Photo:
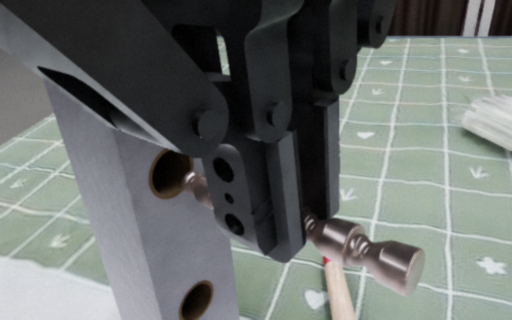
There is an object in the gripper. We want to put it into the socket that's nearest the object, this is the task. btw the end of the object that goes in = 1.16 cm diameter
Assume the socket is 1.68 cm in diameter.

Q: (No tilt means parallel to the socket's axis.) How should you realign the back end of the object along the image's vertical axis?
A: Tilt it down
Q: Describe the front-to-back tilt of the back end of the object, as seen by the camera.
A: Leaning toward the camera
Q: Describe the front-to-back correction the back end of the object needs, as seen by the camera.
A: Leaning away from the camera
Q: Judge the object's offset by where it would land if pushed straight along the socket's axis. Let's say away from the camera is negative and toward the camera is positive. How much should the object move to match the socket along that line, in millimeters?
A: +4.2 mm
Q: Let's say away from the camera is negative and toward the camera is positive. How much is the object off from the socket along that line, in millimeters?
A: -4.2 mm
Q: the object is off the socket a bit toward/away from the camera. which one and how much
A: away, 4.2 mm
